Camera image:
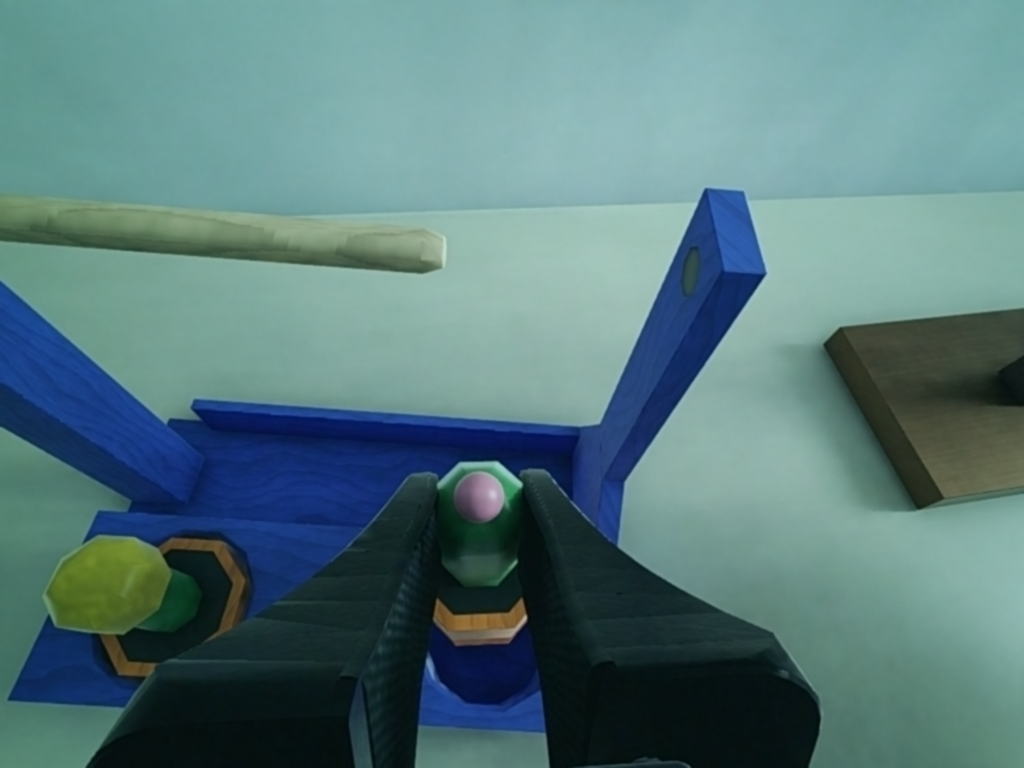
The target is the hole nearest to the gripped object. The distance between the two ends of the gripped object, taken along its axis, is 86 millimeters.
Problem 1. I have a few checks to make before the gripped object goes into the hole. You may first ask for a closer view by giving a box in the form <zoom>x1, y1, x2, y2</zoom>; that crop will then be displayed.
<zoom>270, 368, 670, 768</zoom>
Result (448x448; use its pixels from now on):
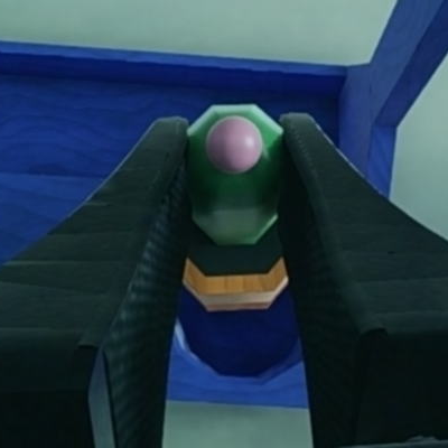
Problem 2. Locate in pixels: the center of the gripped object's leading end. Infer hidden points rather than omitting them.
(236, 234)
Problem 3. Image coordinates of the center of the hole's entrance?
(245, 287)
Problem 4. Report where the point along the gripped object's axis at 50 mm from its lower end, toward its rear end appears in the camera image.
(235, 190)
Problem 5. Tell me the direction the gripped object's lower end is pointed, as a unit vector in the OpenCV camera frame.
[-0.05, 0.52, 0.85]
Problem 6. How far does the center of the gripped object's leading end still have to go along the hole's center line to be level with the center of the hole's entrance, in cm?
Hard to tell when looking along the axis: about 0.00 to 0.90 cm. A look from the side would settle it.
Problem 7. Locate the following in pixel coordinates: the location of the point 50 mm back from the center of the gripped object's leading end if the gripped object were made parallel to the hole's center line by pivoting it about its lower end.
(237, 190)
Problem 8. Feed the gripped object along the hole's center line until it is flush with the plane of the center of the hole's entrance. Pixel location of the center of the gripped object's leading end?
(236, 235)
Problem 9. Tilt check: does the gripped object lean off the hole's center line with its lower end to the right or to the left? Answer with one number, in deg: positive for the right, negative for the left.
1
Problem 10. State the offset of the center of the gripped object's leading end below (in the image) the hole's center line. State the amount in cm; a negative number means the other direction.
-1.41
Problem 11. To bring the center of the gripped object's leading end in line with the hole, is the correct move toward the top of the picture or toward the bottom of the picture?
down
